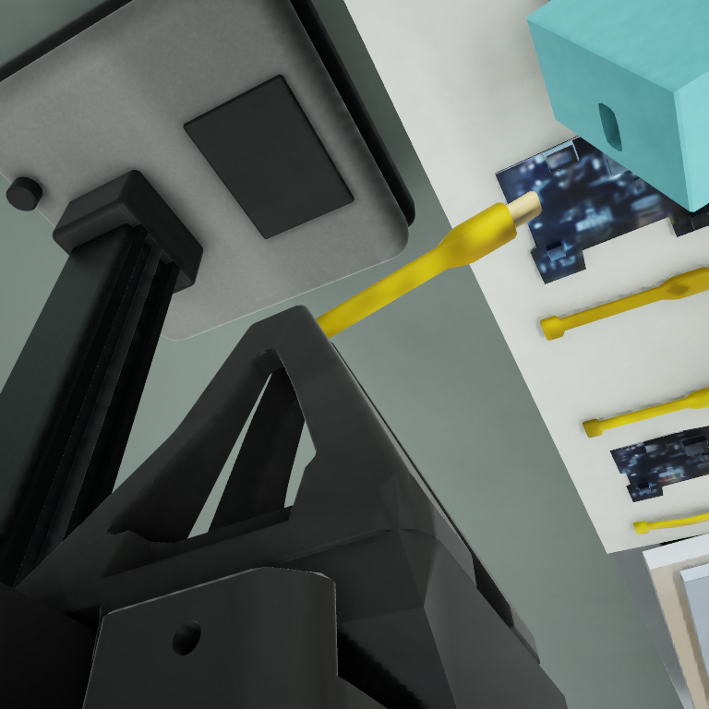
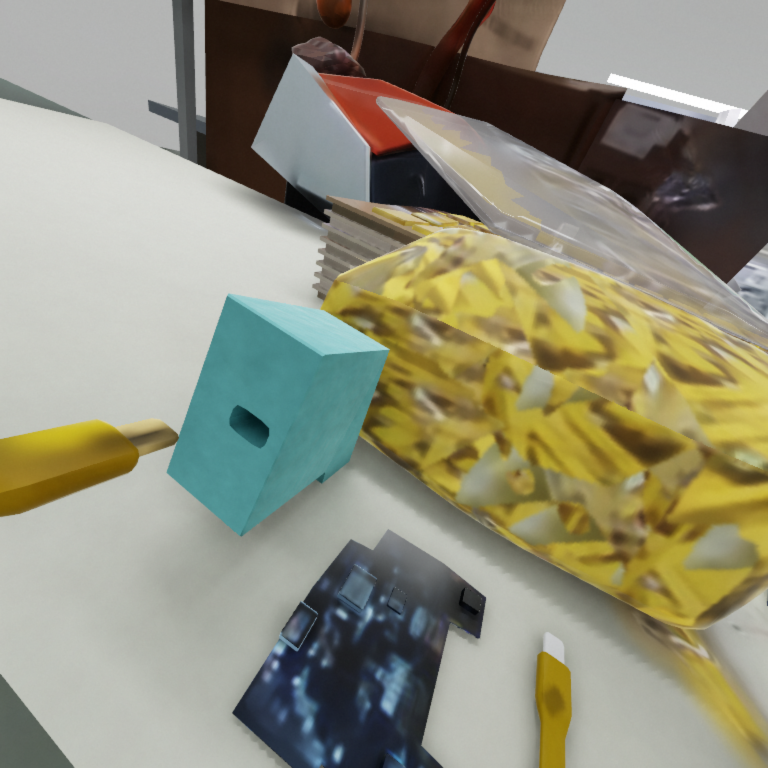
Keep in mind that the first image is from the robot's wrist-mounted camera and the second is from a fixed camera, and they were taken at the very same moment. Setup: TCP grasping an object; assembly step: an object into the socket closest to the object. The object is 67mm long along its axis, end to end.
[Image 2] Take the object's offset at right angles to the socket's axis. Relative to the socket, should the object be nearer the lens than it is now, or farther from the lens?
Farther

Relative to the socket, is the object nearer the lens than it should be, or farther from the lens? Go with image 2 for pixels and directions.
Nearer

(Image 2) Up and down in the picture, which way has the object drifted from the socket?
Up

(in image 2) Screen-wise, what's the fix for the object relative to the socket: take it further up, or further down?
Take it further down on the screen.
